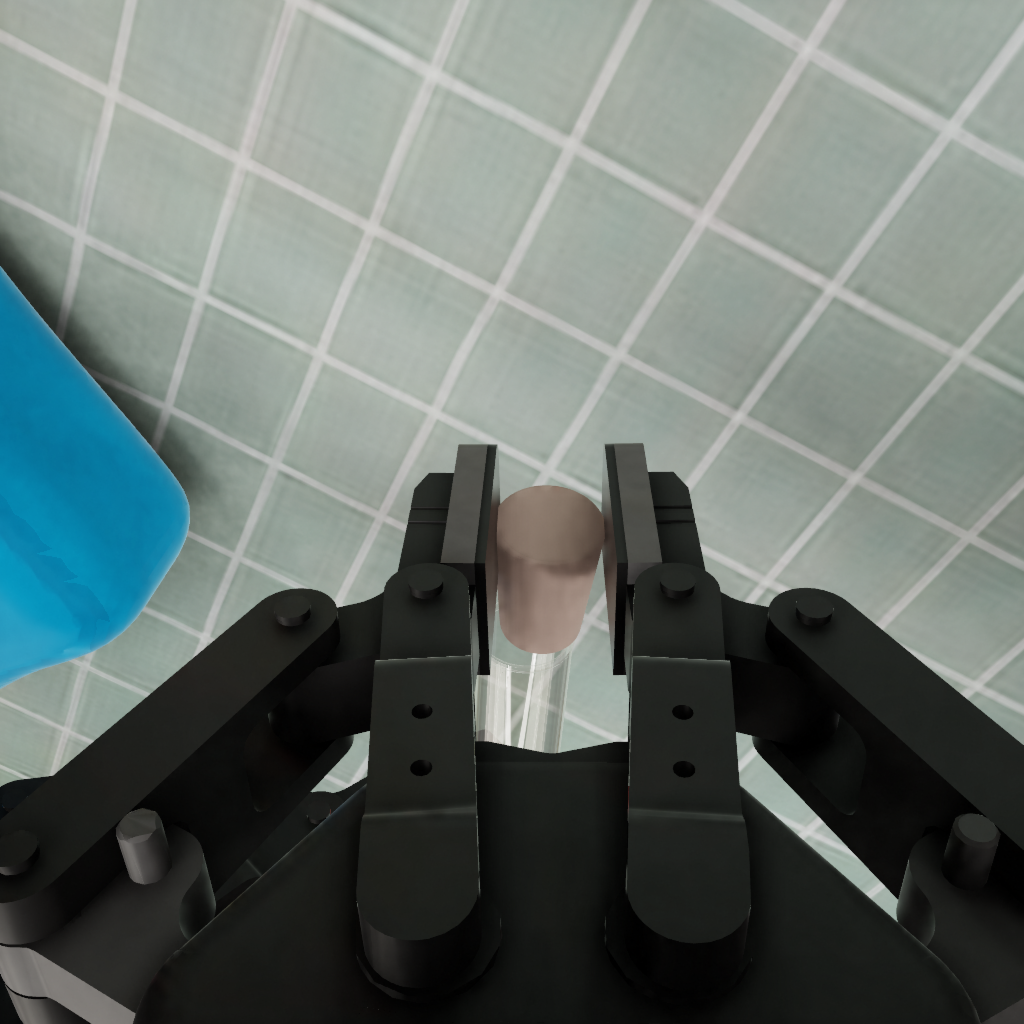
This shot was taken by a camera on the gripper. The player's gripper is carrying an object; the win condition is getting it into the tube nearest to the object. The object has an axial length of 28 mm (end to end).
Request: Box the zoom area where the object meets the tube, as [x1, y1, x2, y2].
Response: [440, 470, 670, 700]
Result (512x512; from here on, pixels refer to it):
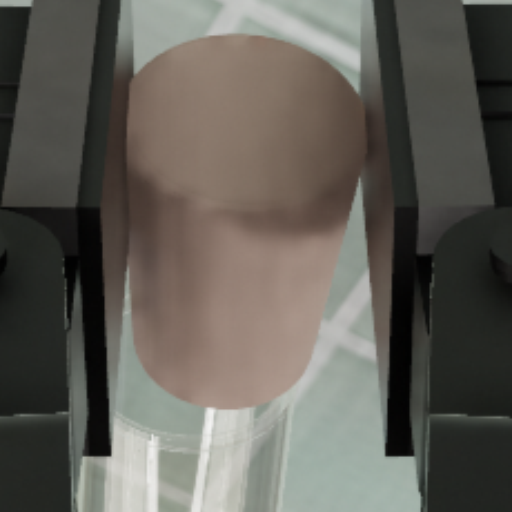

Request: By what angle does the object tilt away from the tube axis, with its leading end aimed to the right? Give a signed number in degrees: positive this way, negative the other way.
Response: 0.1

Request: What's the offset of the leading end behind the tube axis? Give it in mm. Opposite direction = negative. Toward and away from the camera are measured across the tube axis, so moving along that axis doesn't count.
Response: 0.3

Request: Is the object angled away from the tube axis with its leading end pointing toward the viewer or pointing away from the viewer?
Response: Away

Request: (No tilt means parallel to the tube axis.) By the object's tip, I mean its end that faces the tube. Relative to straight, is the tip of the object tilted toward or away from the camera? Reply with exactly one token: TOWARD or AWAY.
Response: AWAY

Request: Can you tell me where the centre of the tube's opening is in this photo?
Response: (187, 361)

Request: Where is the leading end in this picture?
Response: (222, 341)

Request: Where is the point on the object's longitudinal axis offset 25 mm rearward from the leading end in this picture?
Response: (241, 140)

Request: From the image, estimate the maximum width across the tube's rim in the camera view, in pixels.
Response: 196 px

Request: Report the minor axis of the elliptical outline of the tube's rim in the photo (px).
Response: 138 px

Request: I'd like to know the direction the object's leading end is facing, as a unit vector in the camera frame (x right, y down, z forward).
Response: [-0.04, 0.70, 0.71]

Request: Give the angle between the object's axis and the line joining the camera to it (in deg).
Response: 39.2 degrees

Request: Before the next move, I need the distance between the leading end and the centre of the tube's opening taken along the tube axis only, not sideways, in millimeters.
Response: 2.4 mm

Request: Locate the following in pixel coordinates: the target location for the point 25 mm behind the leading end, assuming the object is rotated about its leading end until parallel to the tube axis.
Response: (244, 115)

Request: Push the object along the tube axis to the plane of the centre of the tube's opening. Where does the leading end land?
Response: (221, 361)
